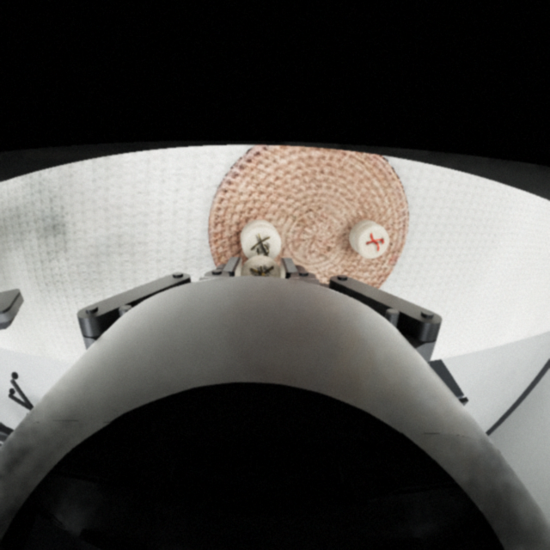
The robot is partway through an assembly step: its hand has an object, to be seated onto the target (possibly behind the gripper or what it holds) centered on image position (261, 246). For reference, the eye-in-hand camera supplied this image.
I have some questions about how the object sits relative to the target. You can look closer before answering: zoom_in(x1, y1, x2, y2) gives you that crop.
zoom_in(170, 200, 300, 330)
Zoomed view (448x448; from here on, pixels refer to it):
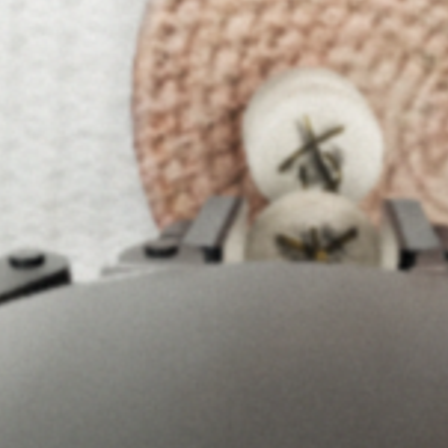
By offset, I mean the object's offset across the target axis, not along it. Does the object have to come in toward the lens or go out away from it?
in
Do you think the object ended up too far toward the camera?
No
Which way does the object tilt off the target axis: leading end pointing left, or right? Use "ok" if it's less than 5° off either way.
ok
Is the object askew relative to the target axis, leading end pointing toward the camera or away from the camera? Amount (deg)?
14° away
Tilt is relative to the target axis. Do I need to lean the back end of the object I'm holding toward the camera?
No.
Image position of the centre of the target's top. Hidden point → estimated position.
x=316, y=160
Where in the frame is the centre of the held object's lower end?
x=313, y=255
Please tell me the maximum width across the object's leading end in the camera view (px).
136
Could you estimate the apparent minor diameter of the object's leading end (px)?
129
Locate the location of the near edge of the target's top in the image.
x=309, y=97
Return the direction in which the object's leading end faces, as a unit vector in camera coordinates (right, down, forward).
[-0.04, -0.29, 0.96]
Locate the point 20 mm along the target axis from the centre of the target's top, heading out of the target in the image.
x=323, y=208
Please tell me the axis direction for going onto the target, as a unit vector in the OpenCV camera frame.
[-0.10, -0.50, 0.86]
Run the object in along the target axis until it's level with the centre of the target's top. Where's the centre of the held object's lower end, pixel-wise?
x=310, y=234
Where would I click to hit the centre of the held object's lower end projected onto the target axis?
x=319, y=179
